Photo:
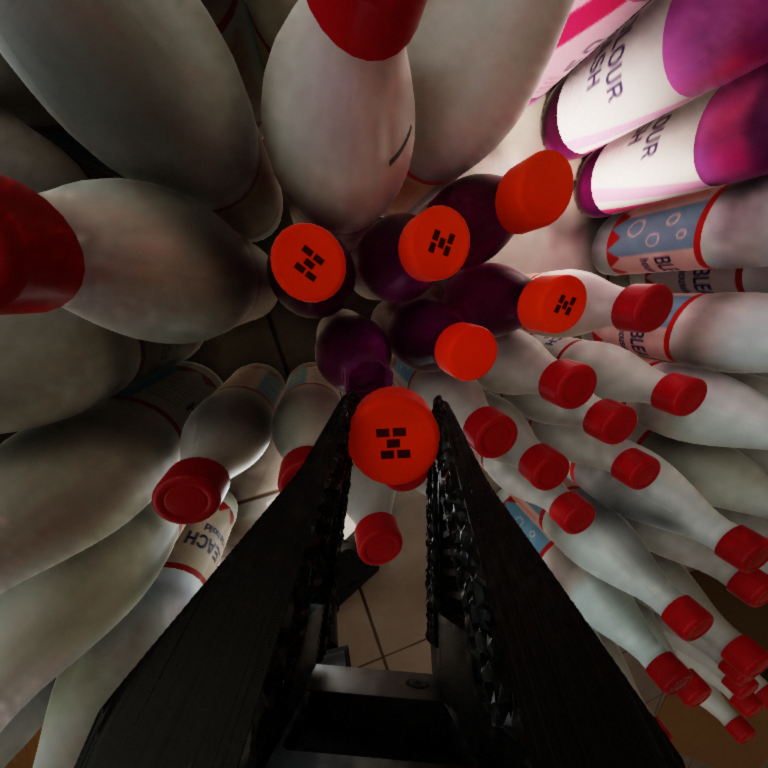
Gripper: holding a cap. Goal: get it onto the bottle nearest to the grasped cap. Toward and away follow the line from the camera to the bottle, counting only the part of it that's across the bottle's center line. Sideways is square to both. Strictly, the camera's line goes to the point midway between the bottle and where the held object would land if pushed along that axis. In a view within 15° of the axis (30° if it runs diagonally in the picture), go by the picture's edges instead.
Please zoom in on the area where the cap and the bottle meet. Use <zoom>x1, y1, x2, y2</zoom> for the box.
<zoom>310, 310, 480, 480</zoom>
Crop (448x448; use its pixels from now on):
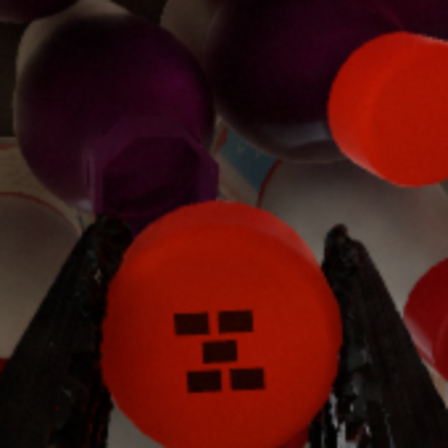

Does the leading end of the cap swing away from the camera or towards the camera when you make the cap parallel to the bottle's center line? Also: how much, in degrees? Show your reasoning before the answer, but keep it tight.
Leading end at (218, 308)
10 mm back along its center line: (219, 333)
If it were straight, that would be at (238, 345)
The difference has a component of 18.0 px towards the camera
At about 6.8 px/mm, that's 18.0 / 6.8 = 2.6 mm
Its back end leans asin(2.6 / 10) = 15° that way, so its leading end points away from the camera
Answer: Towards, 15°

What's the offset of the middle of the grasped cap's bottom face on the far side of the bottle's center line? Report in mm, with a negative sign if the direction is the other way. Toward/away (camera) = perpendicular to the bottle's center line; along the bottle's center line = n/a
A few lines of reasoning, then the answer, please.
Leading end at (218, 308), bottle at (157, 190)
Gap along the axis ≈ 38.0 mm
Pushed straight on, it lands at (167, 215)
Its miss has a component of 26.1 px away from the camera
Scale that way ≈ 4.98 px/mm
Offset = 26.1 / 4.98 = 5.2 mm
Answer: 5.2

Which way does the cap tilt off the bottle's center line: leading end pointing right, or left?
Right

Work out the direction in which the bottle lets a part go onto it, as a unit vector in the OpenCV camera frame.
[-0.22, -0.31, 0.92]

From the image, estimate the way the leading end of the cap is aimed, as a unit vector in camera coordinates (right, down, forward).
[0.02, -0.15, 0.99]
